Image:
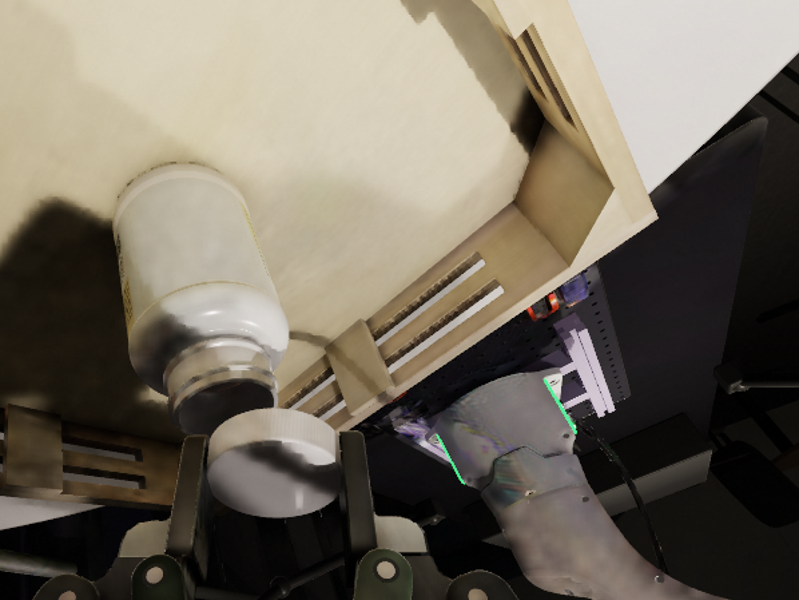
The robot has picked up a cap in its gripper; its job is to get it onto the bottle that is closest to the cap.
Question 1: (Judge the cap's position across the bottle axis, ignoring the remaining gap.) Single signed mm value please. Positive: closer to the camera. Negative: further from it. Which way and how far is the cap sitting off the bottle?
2.9

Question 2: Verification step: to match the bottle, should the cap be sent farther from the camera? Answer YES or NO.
YES

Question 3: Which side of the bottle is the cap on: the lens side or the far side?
the lens side

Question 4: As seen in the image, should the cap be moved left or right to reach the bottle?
Left

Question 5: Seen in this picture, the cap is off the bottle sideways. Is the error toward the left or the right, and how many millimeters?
Toward the right, 11.4 mm

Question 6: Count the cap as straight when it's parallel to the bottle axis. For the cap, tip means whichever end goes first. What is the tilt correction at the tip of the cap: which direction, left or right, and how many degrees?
Left, 14.1°

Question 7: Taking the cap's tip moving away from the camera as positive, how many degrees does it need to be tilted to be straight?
-11.4°
